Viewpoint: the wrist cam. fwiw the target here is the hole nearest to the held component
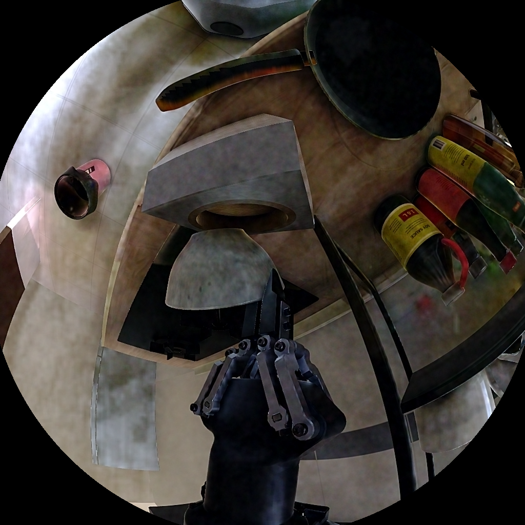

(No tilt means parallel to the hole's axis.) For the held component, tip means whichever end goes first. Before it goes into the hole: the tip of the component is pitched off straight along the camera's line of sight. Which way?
Toward the lens

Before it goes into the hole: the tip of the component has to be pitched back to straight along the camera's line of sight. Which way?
Away from the lens

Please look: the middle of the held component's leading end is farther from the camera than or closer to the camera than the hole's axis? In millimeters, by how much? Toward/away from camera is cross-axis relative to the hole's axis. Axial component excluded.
Unclear from this view: probably between 9.0 mm closer and 4.0 mm farther. I'd look again from closer, or from another side.

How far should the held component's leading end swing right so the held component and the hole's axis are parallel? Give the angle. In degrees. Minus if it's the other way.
6
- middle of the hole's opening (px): (242, 221)
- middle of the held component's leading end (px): (217, 233)
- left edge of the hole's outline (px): (196, 221)
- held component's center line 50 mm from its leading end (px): (223, 286)
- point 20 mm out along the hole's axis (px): (242, 241)
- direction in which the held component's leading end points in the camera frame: [-0.12, -0.99, -0.03]
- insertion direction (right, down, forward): [-0.04, -1.00, 0.08]
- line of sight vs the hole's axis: 73°
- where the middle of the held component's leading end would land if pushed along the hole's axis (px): (217, 221)
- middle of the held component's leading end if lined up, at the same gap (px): (242, 233)
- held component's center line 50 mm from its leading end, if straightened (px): (218, 287)
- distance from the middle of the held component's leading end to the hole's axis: 23.5 mm
